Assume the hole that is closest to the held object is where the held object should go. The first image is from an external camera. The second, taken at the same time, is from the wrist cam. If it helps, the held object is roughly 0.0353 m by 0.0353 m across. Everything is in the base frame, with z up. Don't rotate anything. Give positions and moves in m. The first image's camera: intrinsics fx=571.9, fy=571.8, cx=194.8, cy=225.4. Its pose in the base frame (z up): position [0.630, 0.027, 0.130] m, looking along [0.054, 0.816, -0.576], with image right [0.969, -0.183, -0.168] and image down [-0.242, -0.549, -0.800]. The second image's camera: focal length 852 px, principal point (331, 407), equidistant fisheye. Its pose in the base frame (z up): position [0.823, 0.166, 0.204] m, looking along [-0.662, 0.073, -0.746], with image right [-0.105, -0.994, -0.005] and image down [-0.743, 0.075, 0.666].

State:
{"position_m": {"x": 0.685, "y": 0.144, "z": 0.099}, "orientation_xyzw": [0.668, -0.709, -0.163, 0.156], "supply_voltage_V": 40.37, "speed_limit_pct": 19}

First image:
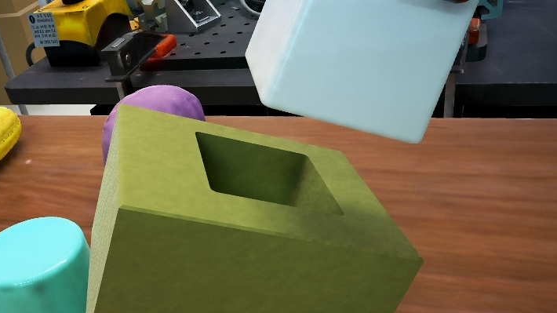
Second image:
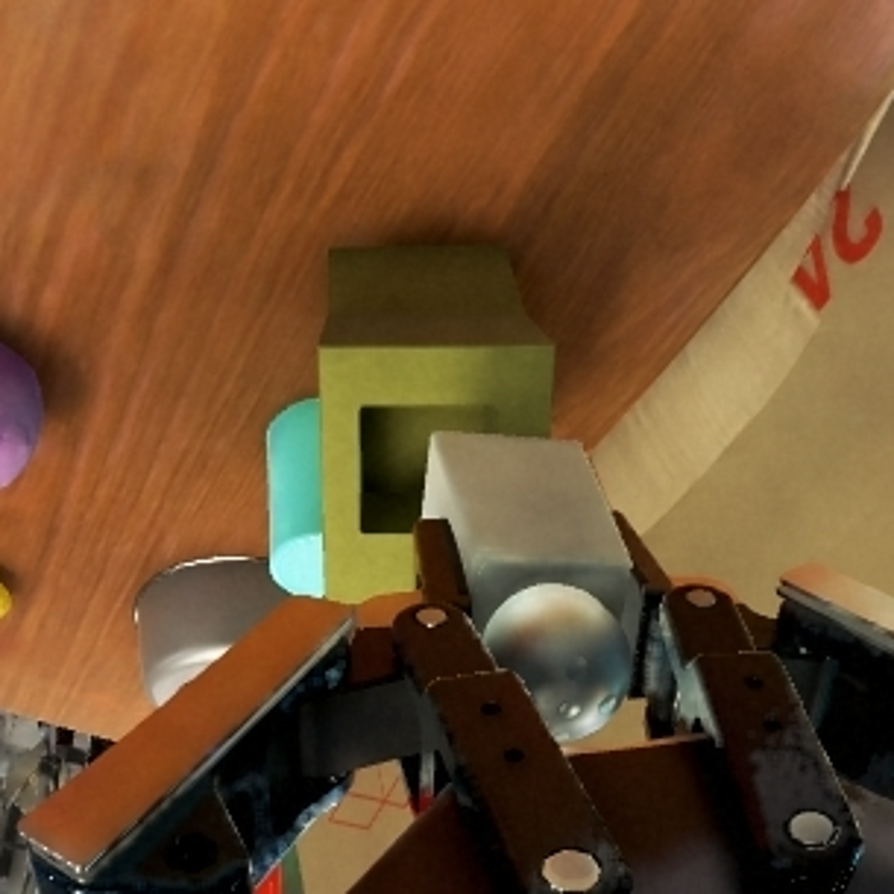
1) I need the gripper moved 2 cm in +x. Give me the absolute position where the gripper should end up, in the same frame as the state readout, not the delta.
{"x": 0.705, "y": 0.144, "z": 0.099}
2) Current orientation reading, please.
[0.668, -0.709, -0.163, 0.156]
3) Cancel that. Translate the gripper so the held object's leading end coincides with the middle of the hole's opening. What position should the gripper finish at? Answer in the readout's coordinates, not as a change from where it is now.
{"x": 0.673, "y": 0.159, "z": 0.075}
